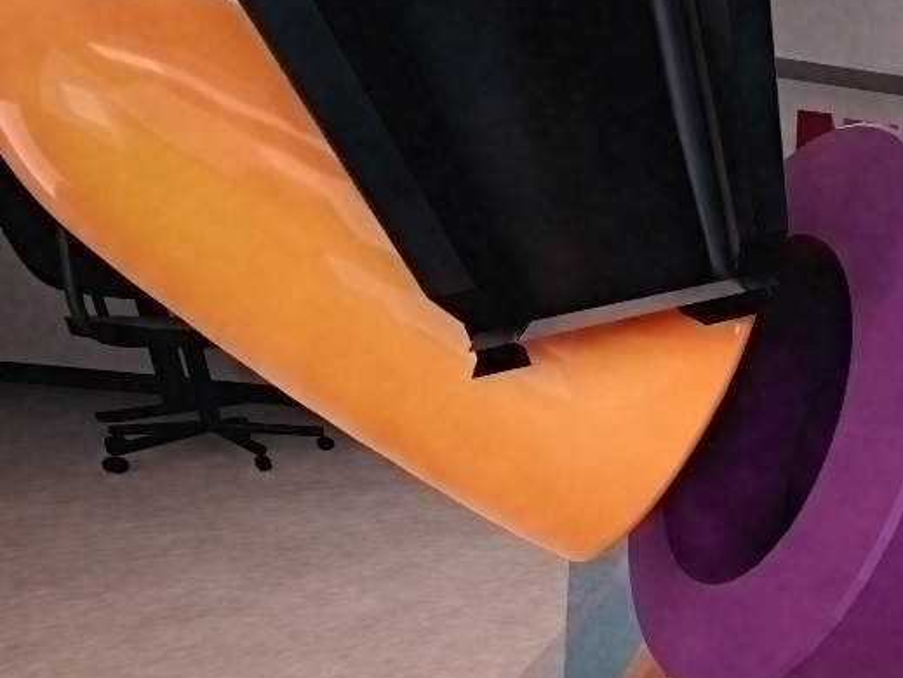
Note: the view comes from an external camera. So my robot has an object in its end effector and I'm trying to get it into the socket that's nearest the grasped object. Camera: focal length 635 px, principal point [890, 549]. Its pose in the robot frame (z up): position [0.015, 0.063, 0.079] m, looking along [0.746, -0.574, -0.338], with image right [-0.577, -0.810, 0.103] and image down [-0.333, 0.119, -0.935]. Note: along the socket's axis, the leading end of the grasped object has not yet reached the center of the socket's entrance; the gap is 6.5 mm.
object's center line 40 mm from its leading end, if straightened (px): [38, 176]

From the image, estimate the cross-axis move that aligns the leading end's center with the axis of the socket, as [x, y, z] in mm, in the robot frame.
[-1.9, -0.5, 1.5]

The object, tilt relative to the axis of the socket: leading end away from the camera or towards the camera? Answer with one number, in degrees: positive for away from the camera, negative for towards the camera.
-4
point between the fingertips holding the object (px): [611, 335]
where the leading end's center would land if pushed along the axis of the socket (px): [727, 421]
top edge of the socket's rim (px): [797, 234]
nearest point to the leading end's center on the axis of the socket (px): [681, 388]
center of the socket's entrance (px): [739, 410]
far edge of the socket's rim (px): [679, 389]
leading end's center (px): [670, 400]

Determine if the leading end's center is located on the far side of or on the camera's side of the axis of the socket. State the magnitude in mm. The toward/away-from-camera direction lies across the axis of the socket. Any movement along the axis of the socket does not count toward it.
far side, 2.0 mm

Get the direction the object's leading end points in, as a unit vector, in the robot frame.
[-0.08, -0.87, -0.49]
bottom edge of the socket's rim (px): [685, 575]

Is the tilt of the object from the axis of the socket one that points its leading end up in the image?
no

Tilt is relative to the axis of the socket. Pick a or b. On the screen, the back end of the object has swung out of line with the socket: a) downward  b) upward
b
